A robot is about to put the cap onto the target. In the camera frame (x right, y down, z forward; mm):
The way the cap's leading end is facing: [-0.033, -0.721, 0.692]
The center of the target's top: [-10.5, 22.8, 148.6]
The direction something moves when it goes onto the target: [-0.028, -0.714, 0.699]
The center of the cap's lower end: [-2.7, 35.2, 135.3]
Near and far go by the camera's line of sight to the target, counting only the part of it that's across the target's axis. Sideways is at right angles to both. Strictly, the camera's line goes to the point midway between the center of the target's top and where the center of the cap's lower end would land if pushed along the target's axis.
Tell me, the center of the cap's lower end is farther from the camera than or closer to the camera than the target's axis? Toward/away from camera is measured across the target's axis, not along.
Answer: Closer

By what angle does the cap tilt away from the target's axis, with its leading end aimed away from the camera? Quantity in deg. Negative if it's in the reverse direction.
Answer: -1

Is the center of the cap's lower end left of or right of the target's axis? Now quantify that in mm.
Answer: Right, 7.3 mm
